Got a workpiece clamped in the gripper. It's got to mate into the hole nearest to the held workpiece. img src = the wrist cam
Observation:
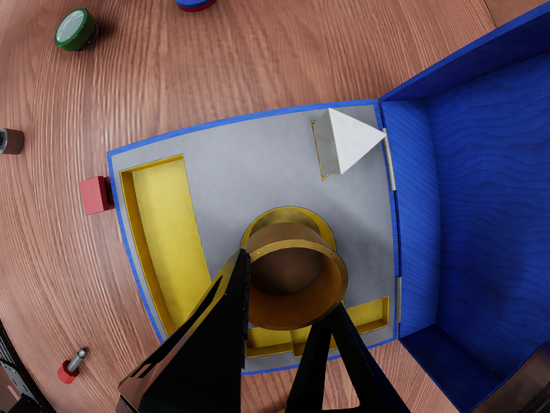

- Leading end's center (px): [283, 262]
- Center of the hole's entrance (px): [288, 255]
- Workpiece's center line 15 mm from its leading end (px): [287, 278]
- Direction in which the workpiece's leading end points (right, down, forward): [-0.09, -0.36, 0.93]
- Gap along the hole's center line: 10 mm
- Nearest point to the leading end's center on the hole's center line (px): [290, 260]
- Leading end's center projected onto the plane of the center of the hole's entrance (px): [282, 256]
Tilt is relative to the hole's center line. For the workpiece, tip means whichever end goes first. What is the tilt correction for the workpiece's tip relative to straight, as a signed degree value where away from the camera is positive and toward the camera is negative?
+15°
